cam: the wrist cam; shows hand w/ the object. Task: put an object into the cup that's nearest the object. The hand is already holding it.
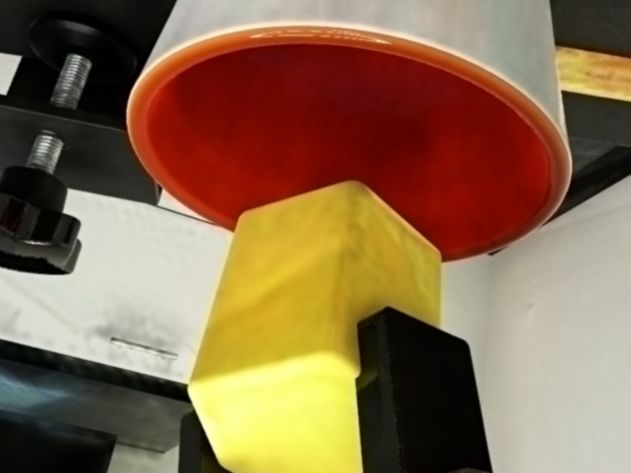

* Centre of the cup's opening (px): (346, 178)
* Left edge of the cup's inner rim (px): (145, 146)
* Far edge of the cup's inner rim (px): (334, 258)
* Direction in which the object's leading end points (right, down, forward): [0.07, -0.65, 0.76]
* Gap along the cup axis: 15.9 mm
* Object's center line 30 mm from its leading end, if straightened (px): (312, 406)
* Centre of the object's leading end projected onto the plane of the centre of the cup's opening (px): (347, 187)

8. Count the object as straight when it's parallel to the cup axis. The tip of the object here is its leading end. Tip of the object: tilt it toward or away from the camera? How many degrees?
Toward, 20°

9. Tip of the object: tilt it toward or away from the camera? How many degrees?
Toward, 20°

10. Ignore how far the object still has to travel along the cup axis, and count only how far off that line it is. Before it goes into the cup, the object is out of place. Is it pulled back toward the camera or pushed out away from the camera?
Pushed out

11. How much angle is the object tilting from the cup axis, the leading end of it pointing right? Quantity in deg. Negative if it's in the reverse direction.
0

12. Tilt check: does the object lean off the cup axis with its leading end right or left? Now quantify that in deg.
0 deg
